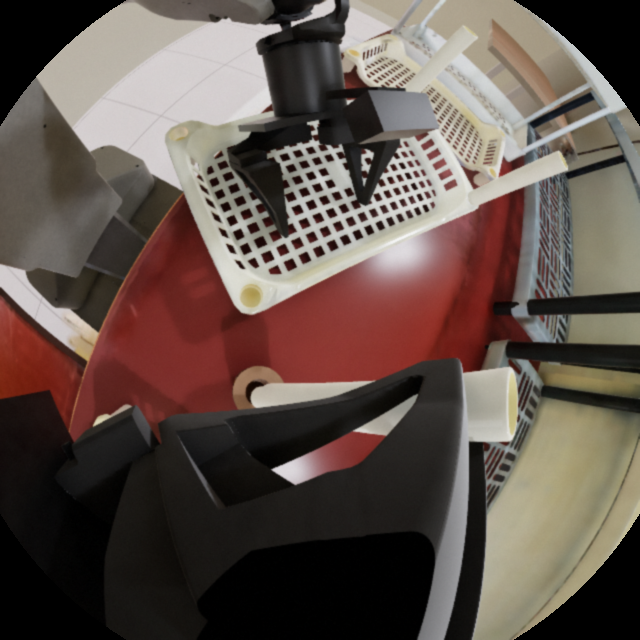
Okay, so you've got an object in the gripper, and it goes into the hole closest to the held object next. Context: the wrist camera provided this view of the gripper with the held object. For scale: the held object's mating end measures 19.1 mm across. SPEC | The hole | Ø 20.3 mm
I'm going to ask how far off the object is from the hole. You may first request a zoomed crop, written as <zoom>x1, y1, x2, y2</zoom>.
<zoom>210, 350, 310, 450</zoom>
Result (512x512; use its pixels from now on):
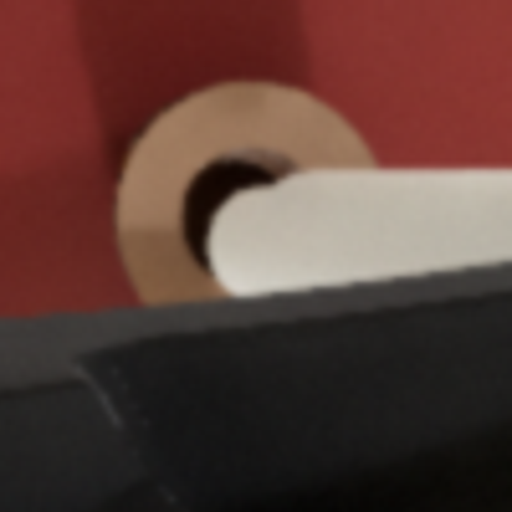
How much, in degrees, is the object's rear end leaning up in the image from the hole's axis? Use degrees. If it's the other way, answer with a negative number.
-2
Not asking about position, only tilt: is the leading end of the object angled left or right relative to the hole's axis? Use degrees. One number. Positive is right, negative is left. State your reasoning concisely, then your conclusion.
Leading end at (261, 244)
30 mm back along its center line: (381, 259)
If it were straight, that would be at (289, 247)
The difference has a component of 94.9 px right
At about 9.25 px/mm, that's 94.9 / 9.25 = 10.3 mm
Its rear end leans asin(10.3 / 30) = 20° that way, so its leading end points left
Final answer: -20
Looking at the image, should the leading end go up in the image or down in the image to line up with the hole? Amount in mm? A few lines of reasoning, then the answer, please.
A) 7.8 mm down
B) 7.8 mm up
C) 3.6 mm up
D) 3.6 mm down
Leading end at (261, 244), hole at (253, 218)
Gap along the axis ≈ 18.3 mm
Pushed straight in, it lands at (248, 243)
Its miss has a component of 25.6 px down in the image
Scale that way ≈ 7.02 px/mm
Offset = 25.6 / 7.02 = 3.6 mm
Final answer: C
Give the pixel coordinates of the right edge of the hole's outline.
(324, 221)
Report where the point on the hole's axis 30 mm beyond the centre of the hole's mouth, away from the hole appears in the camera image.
(277, 215)
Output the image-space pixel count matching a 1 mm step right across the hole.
7.0
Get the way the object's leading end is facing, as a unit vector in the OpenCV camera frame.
[-0.63, 0.20, 0.75]
